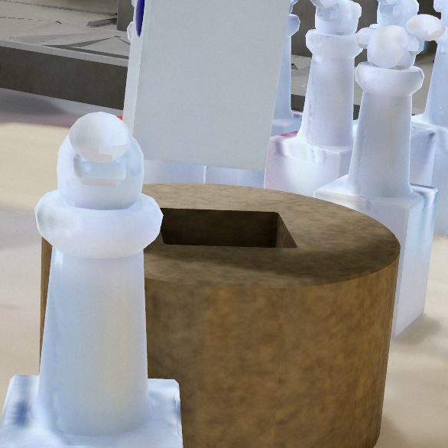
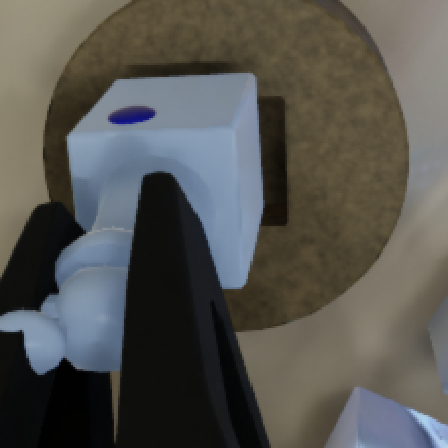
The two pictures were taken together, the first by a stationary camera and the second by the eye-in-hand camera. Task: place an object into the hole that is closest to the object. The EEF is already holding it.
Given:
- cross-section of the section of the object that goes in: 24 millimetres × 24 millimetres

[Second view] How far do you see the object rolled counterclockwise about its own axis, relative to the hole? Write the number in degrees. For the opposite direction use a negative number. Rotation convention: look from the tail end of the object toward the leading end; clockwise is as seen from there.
1

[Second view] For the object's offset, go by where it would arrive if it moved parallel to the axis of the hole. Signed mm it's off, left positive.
4.0 mm

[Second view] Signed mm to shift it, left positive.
-4.0 mm

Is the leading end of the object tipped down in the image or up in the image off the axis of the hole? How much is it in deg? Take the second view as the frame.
up, 4 deg

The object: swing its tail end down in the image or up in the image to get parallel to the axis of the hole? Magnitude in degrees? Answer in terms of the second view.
up, 4 deg

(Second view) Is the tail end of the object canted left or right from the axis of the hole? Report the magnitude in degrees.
left, 1 deg

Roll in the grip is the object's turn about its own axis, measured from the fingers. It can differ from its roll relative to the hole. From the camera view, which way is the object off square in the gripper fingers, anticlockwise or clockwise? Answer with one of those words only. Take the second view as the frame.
clockwise

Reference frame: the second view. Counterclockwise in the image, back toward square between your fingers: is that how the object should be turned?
Yes

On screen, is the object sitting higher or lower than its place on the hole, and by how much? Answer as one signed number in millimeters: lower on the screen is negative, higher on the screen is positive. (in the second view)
+7.2 mm

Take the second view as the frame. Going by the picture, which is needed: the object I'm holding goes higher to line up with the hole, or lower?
lower
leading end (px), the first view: (191, 148)
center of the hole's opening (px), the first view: (224, 227)
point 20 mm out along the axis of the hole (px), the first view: (230, 124)
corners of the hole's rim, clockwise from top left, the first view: (154, 207), (277, 211), (298, 248), (163, 244)
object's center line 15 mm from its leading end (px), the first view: (201, 68)
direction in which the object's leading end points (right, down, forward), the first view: [-0.16, 0.93, 0.33]
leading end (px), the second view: (188, 143)
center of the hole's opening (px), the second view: (219, 162)
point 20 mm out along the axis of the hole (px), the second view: (208, 192)
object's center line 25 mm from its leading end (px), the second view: (164, 193)
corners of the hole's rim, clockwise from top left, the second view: (149, 99), (284, 95), (288, 226), (156, 226)
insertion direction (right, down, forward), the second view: [0.21, -0.23, 0.95]
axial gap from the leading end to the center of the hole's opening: 15.8 mm
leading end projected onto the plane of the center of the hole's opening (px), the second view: (198, 124)
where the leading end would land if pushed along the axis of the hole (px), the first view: (186, 231)

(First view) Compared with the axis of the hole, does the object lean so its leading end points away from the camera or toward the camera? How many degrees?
away, 1 deg

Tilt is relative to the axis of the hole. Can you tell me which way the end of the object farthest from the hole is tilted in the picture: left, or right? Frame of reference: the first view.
Right
